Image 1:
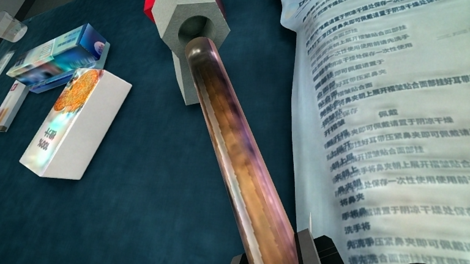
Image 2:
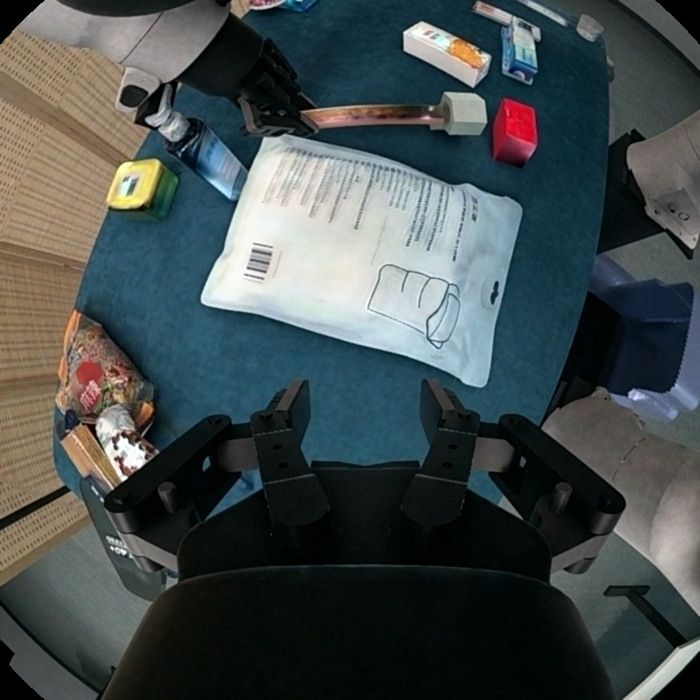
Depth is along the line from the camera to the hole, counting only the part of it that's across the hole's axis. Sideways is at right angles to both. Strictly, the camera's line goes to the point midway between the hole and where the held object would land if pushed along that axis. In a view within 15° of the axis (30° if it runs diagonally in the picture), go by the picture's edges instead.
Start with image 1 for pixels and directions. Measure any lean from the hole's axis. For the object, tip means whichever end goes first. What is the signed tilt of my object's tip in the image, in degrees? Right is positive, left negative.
4°
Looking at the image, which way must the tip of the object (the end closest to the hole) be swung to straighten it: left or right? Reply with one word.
left
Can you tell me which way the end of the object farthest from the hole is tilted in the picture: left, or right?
Left
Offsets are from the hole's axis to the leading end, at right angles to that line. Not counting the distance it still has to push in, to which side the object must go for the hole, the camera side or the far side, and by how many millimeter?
To the camera side, 11.0 mm.
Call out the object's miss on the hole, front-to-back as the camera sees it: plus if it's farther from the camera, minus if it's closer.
+11.0 mm
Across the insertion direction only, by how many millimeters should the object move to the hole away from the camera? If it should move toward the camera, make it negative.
-11.0 mm
